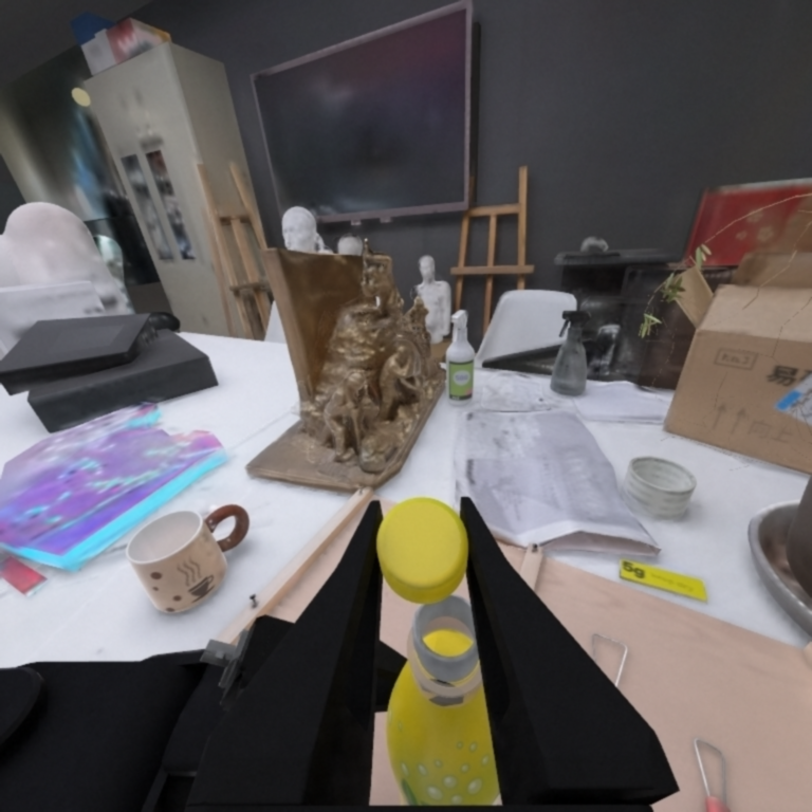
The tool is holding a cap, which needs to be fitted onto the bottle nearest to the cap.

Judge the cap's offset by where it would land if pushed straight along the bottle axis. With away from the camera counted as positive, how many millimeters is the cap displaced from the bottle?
8.5 mm

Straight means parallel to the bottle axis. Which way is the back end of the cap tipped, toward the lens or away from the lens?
Toward the lens

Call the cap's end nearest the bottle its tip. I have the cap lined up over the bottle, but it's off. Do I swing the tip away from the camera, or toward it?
Toward the camera.

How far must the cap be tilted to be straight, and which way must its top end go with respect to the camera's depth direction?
21 degrees, top end away from the camera

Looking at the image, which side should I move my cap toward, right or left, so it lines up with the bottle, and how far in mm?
Right, 7.6 mm

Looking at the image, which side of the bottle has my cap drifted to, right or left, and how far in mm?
Left, 7.6 mm
